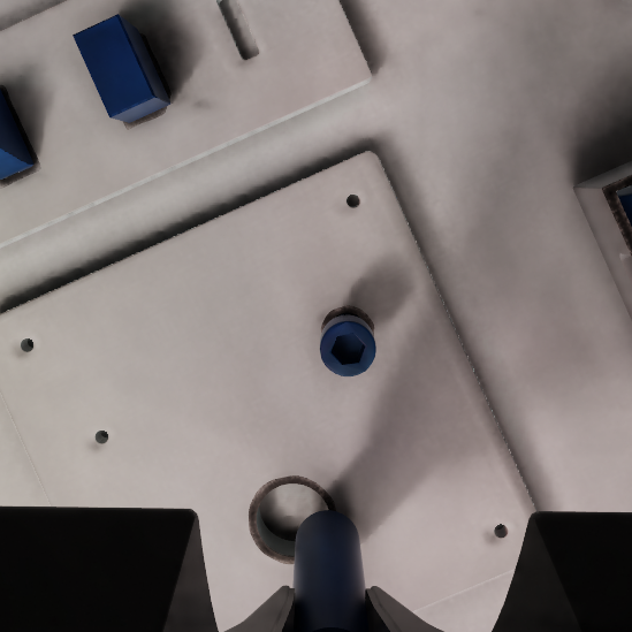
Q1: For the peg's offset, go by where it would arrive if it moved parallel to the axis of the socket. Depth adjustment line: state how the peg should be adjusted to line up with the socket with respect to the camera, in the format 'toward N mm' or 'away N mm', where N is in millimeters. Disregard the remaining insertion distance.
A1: toward 3 mm
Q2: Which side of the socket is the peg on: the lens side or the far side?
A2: the far side
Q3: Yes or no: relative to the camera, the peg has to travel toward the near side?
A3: Yes
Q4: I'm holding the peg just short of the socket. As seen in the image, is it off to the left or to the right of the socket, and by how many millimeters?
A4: To the right, 9 mm
